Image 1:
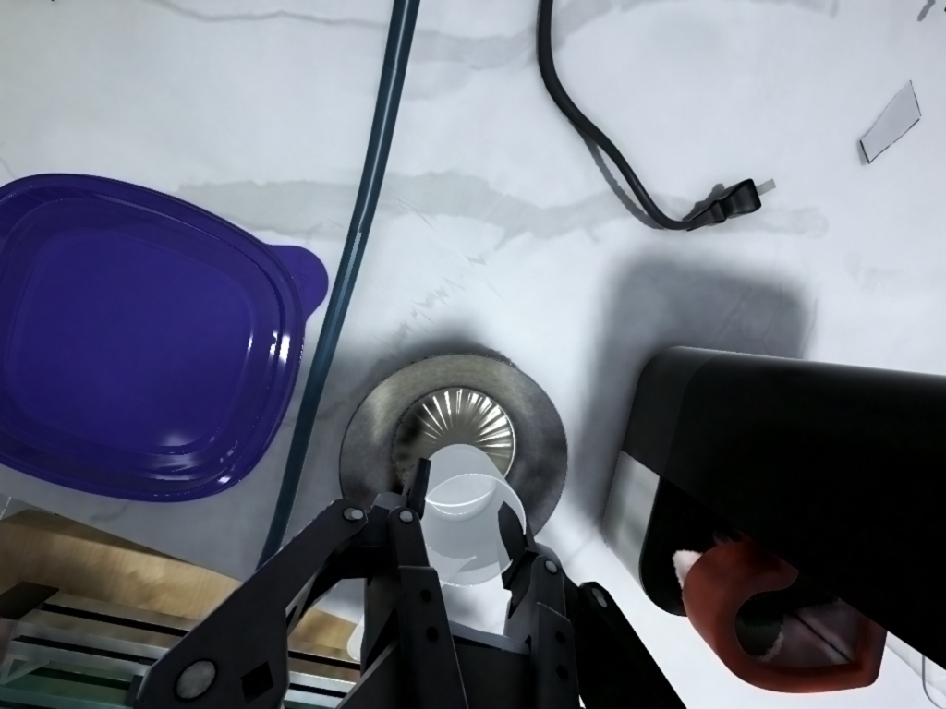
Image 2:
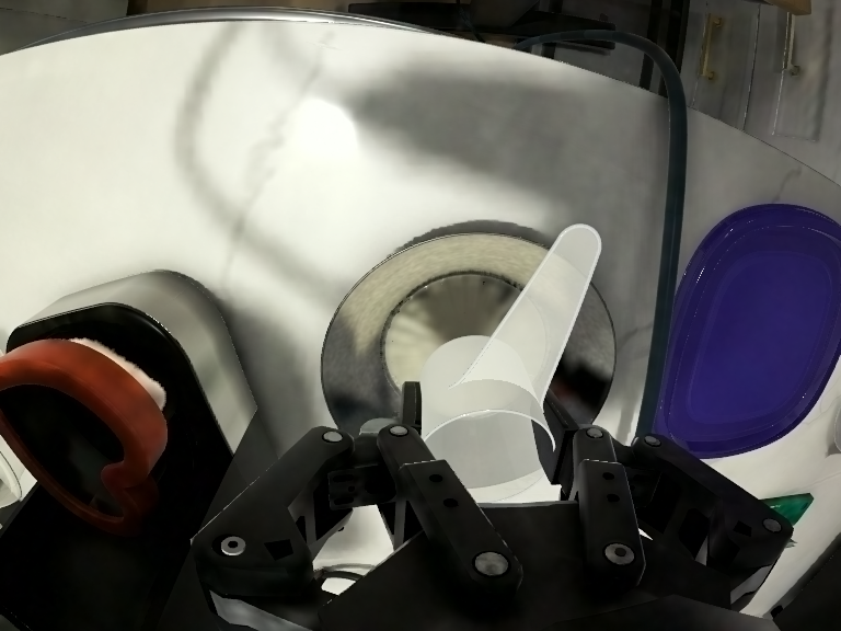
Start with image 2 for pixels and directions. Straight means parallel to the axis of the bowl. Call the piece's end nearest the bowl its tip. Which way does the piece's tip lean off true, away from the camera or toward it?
Toward
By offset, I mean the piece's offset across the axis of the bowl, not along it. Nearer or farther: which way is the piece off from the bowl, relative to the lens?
Nearer
